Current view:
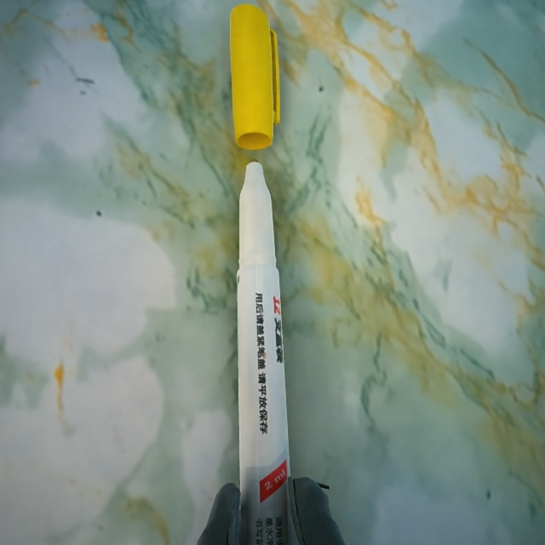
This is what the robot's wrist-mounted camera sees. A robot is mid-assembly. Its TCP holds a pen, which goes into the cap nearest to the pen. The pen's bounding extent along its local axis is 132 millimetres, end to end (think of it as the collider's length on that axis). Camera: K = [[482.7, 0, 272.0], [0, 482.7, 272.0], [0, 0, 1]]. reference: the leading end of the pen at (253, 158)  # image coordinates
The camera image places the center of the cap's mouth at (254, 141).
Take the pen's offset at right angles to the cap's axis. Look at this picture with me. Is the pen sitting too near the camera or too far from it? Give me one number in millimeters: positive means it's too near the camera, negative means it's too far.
+6.1 mm
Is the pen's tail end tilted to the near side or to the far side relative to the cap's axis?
Near side
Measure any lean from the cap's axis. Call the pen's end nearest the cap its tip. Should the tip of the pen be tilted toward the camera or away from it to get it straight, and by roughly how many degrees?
Toward the camera, 8°
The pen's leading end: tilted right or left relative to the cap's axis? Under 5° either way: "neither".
neither
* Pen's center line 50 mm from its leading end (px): (260, 342)
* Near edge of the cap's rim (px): (253, 132)
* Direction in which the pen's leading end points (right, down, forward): [-0.04, -0.92, 0.38]
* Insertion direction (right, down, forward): [-0.04, -0.97, 0.25]
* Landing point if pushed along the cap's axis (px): (252, 129)
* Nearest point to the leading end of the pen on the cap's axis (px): (255, 169)
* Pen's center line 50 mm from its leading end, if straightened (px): (260, 347)
